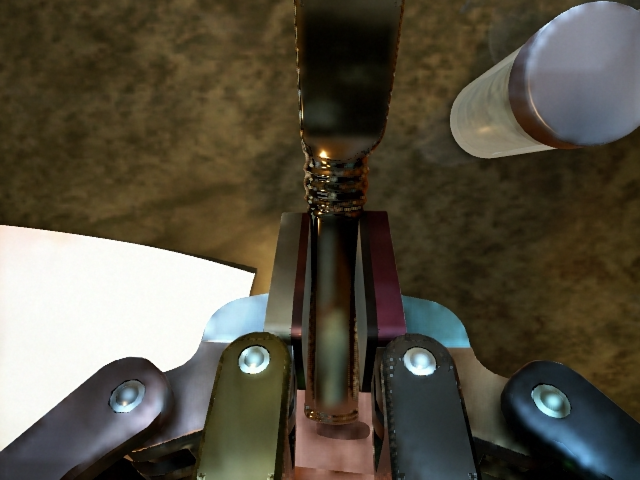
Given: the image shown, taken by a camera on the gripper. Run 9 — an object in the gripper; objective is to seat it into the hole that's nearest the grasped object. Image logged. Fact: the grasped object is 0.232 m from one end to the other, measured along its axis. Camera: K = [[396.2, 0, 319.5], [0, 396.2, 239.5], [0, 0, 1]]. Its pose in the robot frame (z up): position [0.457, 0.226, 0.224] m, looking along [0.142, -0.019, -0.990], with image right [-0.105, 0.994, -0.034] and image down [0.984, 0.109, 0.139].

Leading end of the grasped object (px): (331, 415)
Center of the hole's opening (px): (342, 428)
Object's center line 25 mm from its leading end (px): (331, 379)
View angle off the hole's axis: 38 degrees
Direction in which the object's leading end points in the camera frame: [0.01, 0.79, 0.61]
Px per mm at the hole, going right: 2.4
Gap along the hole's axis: 11 mm
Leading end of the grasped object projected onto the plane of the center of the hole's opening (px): (331, 433)

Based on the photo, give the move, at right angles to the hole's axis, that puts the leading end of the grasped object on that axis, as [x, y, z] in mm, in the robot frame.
[-1.3, 4.4, -2.2]

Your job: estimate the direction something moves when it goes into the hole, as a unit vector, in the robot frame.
[0.94, 0.11, -0.33]

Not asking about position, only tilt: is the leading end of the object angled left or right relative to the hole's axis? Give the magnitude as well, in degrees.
1 degree left

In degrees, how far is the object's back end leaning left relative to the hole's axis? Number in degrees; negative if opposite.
-1

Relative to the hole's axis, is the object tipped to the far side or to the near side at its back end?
Near side

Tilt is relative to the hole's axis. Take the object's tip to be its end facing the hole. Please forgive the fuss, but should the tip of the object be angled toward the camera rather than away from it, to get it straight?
Yes

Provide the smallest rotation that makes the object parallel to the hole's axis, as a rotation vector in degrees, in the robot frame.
[2, -11, 1]

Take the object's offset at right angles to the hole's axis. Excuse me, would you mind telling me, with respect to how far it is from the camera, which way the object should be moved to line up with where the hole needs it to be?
Farther from the camera

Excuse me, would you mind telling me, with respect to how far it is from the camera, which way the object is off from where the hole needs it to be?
Too near the camera
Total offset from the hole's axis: 5 mm
